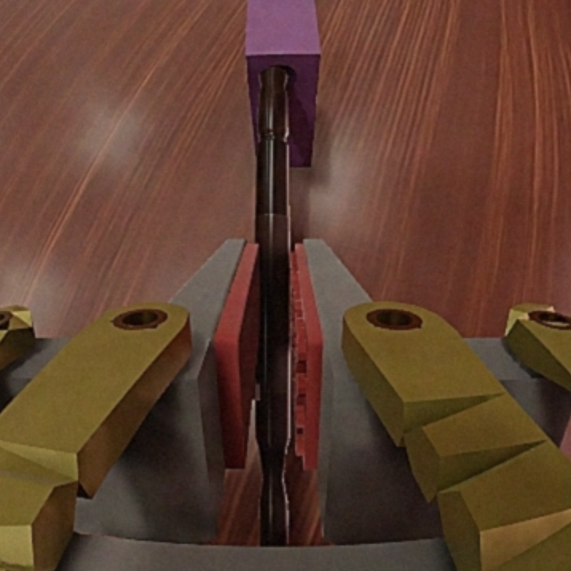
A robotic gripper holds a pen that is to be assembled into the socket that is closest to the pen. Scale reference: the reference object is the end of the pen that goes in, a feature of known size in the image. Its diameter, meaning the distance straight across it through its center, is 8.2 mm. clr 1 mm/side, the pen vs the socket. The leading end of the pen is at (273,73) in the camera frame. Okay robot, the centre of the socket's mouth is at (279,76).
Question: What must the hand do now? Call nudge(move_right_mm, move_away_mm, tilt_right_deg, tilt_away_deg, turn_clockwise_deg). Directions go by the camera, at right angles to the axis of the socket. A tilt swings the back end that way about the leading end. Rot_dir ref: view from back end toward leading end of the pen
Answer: nudge(1.9, 3.1, 1, -13, 0)
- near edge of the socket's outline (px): (279,64)
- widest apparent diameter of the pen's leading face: 29 px
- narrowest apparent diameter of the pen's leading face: 15 px
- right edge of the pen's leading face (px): (287,73)
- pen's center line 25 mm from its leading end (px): (272,150)
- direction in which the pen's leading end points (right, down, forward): [0.00, -1.00, 0.02]
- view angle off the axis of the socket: 44 deg
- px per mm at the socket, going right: 3.4
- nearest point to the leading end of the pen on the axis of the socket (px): (279,80)
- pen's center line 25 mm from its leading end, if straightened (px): (273,138)
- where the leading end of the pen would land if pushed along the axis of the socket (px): (272,69)
